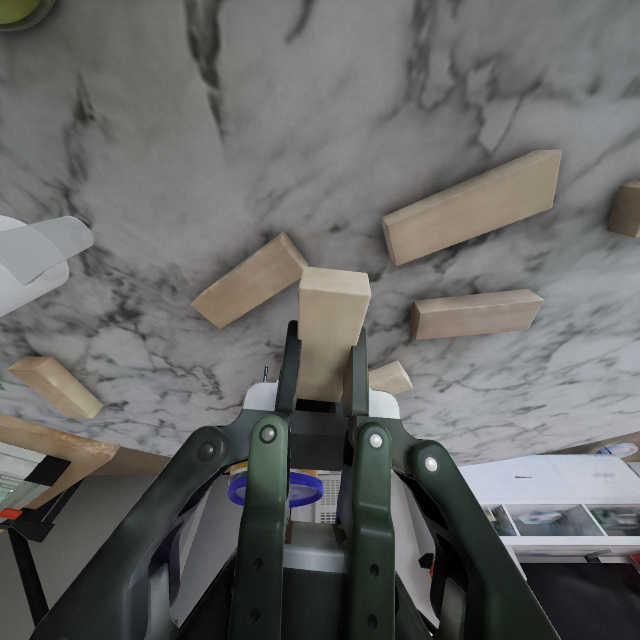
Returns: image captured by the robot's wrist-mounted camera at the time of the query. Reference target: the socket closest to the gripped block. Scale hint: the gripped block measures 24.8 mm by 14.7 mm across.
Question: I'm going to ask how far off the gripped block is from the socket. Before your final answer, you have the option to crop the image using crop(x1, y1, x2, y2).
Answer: crop(210, 240, 430, 460)
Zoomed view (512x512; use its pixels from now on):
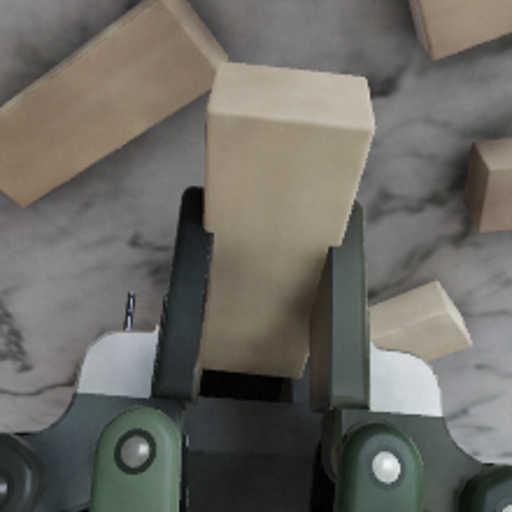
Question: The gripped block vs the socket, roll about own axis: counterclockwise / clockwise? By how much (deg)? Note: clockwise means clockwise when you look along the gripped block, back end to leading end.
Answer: 2° clockwise
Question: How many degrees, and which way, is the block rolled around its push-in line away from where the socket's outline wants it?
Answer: 2° clockwise.
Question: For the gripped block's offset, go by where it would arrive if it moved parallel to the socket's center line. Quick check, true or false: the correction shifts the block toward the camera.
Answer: True
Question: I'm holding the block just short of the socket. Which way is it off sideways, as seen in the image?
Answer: Right.
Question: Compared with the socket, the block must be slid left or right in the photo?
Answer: Left
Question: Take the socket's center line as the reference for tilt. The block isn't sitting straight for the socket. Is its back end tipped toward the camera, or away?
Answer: Toward
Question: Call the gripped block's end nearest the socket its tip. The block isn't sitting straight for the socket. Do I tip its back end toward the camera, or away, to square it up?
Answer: Away
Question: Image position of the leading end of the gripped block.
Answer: (253, 347)
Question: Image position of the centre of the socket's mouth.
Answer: (242, 371)
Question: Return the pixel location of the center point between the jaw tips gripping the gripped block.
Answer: (270, 211)
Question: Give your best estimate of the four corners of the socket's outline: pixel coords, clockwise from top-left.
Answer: (195, 341), (290, 349), (292, 403), (188, 395)
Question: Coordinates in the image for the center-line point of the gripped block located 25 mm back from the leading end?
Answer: (262, 288)
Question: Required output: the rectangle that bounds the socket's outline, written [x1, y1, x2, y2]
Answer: [188, 341, 292, 403]
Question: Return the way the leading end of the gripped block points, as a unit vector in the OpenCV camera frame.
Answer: [-0.08, 0.74, 0.67]
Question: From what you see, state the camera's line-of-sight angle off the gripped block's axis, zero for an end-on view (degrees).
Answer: 30
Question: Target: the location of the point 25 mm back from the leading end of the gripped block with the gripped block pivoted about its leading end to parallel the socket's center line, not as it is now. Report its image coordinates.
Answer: (264, 279)
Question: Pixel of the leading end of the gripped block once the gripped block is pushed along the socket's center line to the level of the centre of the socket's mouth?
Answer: (250, 363)
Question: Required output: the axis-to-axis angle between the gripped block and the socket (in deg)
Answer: 6
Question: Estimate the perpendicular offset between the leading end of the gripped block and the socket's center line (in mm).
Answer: 3.3
